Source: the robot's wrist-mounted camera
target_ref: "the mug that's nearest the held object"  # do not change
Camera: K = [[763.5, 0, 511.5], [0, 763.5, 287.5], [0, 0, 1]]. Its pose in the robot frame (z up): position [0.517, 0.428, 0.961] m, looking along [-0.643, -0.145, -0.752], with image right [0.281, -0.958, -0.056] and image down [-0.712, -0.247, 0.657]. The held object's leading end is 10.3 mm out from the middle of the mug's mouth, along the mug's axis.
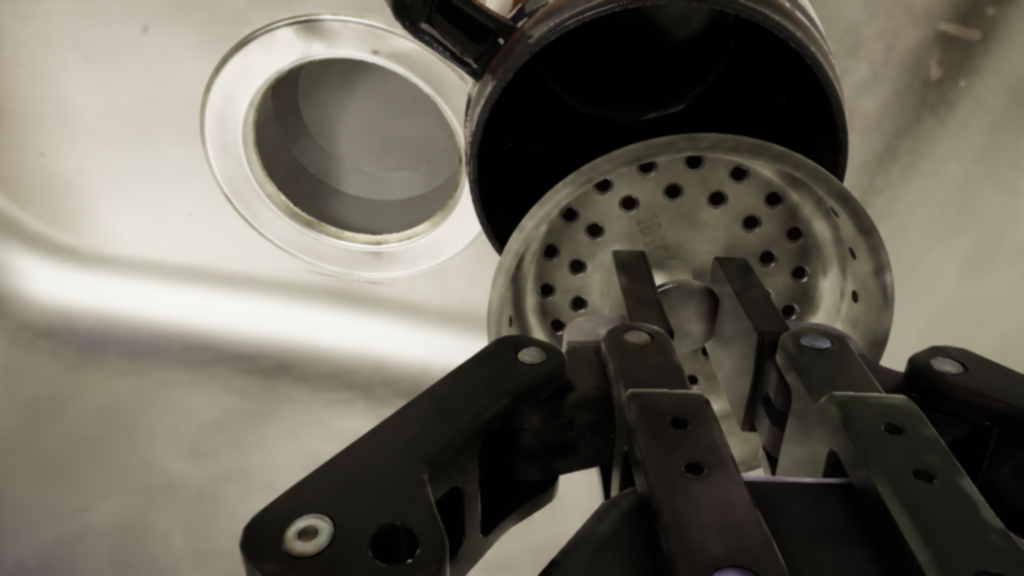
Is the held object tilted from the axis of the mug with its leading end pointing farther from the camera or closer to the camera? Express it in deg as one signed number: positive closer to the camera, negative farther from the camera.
-12
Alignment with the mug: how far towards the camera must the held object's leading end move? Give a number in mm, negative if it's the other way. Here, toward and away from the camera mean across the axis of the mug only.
20.1
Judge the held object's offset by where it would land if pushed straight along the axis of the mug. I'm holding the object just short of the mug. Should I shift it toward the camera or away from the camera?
I should shift it toward the camera.
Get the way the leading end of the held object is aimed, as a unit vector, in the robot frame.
[-0.20, -0.06, -0.98]
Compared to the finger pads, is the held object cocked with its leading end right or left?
Right
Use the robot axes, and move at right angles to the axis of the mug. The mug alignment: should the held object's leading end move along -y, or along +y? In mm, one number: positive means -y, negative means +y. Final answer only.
-10.5
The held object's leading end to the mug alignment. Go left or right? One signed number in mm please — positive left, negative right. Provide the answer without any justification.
0.4
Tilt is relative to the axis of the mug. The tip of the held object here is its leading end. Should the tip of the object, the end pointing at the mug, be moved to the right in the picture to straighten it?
Yes
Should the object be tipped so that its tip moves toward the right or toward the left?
Its tip should move toward the right.
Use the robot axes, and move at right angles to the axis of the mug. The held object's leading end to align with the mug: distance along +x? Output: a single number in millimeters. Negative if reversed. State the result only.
17.1
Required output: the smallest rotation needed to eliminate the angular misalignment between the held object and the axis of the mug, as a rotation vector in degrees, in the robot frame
[3, -12, 0]
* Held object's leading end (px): (670, 280)
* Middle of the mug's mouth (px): (654, 184)
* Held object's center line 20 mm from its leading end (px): (683, 325)
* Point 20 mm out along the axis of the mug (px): (662, 238)
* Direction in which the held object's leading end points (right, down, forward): [0.05, -0.49, 0.87]
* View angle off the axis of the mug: 34°
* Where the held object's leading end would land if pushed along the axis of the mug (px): (666, 252)
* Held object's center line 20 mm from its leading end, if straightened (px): (680, 341)
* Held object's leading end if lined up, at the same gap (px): (658, 210)
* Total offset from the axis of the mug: 20.1 mm
